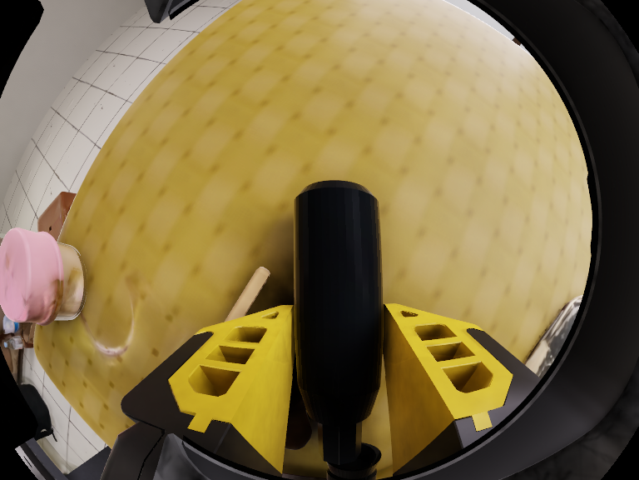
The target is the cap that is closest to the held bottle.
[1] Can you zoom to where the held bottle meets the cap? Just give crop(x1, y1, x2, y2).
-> crop(220, 250, 450, 480)
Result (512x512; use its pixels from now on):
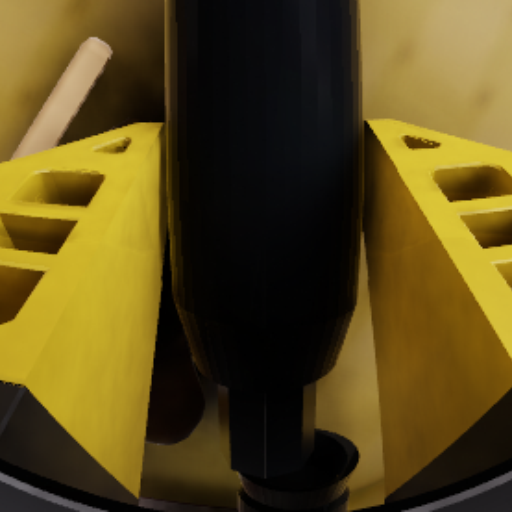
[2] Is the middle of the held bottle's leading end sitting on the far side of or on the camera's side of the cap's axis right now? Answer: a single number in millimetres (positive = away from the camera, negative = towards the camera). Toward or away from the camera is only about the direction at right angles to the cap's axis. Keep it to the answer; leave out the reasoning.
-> -2.9
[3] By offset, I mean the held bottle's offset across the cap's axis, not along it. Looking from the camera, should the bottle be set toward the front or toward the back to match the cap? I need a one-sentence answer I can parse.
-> It should be set toward the back.
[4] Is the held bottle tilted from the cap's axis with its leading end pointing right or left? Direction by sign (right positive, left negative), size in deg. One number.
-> 1.0
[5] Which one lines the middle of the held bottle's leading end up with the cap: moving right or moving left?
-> Right
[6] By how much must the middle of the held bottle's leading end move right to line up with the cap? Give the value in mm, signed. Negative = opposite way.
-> 6.3
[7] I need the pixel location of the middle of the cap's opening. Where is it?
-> (297, 458)
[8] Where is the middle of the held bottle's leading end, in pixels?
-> (266, 451)
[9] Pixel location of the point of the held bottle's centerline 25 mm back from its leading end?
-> (268, 353)
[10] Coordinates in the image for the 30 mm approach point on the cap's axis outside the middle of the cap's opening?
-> (304, 345)
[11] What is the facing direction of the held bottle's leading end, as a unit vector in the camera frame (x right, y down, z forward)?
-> [0.02, 0.99, -0.15]
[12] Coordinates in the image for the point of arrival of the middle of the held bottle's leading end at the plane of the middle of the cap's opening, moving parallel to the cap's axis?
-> (266, 465)
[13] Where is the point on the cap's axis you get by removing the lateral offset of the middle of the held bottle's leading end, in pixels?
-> (298, 443)
